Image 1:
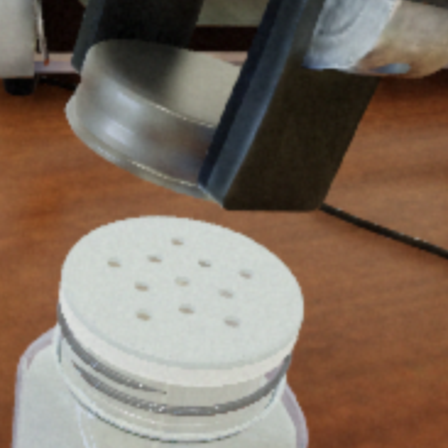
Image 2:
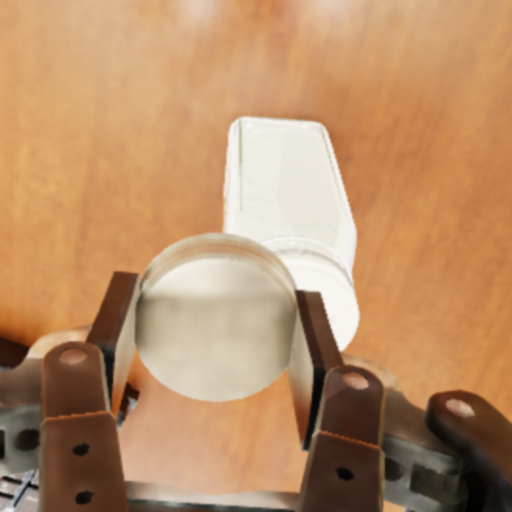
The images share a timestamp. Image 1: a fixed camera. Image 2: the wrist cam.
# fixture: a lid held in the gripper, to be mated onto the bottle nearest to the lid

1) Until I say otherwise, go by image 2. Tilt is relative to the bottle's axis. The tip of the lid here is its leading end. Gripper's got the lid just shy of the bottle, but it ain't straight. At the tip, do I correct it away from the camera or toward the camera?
Toward
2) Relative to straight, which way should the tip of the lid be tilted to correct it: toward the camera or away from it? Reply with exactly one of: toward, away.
toward
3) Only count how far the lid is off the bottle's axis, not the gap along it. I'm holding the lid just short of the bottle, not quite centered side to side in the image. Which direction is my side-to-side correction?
Rightward.
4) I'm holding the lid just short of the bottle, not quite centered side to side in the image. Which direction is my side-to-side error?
Leftward.
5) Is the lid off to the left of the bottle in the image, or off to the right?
It's off to the left.
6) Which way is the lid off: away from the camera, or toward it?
toward
